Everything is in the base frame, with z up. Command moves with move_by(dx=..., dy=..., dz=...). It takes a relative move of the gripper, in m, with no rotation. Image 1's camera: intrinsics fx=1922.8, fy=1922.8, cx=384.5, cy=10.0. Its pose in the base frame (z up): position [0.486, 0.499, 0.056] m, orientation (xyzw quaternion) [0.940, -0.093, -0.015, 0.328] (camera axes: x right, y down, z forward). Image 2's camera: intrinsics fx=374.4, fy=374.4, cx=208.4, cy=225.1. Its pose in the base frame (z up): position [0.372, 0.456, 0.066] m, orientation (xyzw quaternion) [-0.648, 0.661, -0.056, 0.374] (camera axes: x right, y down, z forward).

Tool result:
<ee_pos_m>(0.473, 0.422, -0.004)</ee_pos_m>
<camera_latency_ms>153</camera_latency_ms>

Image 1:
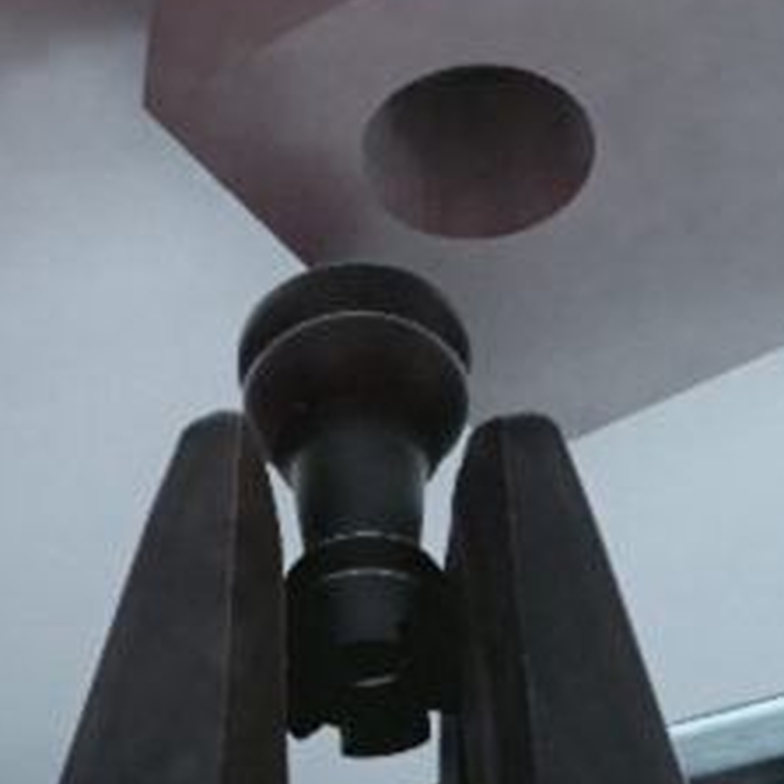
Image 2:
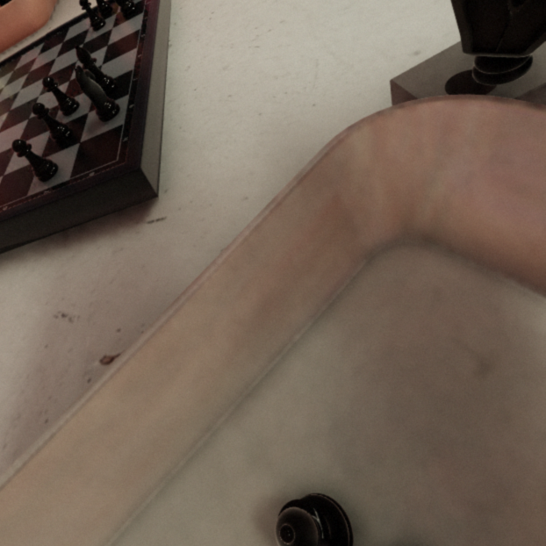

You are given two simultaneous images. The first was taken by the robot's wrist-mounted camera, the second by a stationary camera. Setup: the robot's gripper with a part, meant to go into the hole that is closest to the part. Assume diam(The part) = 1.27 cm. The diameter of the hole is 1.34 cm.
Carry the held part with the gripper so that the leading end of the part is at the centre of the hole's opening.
move_by(dx=0.008, dy=0.004, dz=-0.009)
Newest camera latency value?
153 ms
